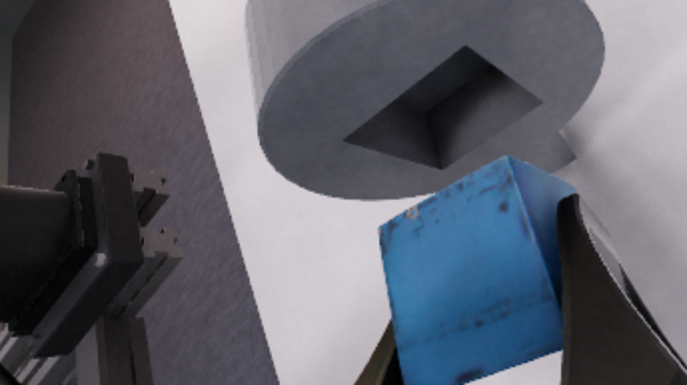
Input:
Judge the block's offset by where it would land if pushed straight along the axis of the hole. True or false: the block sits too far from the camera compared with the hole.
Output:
True
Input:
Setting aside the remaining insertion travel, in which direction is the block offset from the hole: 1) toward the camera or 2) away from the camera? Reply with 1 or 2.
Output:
2
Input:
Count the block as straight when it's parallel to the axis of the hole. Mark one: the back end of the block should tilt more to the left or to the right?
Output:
right
